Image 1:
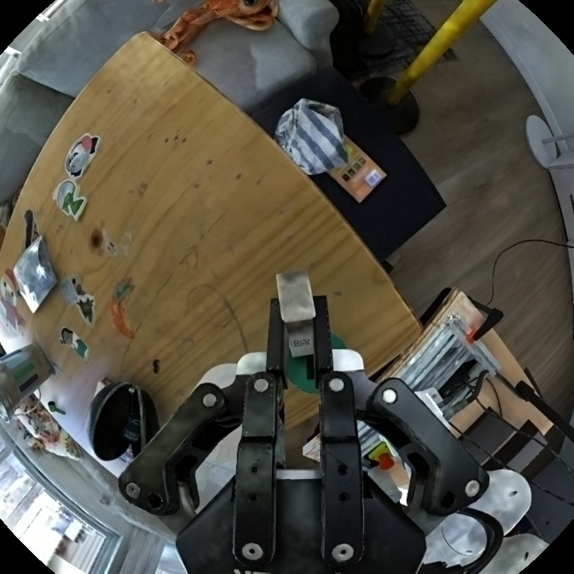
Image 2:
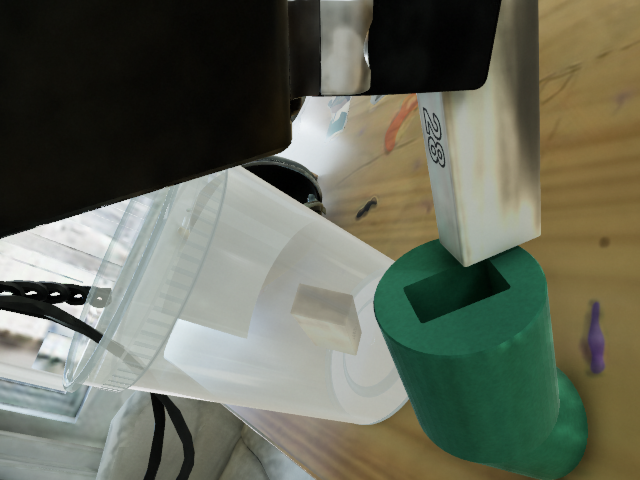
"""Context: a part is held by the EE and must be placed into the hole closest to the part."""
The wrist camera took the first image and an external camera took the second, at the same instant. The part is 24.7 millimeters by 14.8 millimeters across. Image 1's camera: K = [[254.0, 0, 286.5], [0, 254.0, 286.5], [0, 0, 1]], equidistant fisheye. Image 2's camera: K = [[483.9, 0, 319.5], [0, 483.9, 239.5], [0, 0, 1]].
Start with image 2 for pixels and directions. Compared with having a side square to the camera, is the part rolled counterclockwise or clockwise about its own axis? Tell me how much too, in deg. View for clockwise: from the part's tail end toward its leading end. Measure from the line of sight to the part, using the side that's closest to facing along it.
counterclockwise, 30°
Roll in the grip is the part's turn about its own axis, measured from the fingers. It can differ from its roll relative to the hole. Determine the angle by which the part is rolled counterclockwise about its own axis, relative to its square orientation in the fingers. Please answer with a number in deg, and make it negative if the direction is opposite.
7
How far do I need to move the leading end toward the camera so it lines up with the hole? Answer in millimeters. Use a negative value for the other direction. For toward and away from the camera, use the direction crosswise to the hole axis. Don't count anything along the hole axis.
15.6
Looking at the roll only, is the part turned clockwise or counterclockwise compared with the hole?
counterclockwise
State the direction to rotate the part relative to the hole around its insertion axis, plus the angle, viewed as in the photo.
clockwise, 7°
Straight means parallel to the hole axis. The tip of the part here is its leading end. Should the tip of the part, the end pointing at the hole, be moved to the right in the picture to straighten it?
Yes
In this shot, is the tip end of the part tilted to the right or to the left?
It's tilted to the left.
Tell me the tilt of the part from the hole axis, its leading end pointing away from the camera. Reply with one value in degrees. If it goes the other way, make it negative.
-2
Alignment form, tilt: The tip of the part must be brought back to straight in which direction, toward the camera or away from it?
The tip must be brought back 2° away from the camera.
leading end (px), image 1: (300, 339)
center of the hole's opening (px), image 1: (317, 361)
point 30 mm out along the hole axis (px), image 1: (319, 356)
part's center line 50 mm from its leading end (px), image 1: (297, 314)
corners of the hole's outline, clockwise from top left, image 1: (305, 344), (327, 343), (329, 378), (306, 379)
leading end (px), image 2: (488, 239)
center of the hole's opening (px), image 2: (454, 287)
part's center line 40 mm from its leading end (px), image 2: (477, 111)
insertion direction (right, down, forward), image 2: [0.34, 0.76, 0.56]
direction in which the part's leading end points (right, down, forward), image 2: [0.26, 0.79, 0.55]
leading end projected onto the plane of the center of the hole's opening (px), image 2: (489, 243)
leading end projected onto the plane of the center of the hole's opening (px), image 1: (300, 339)
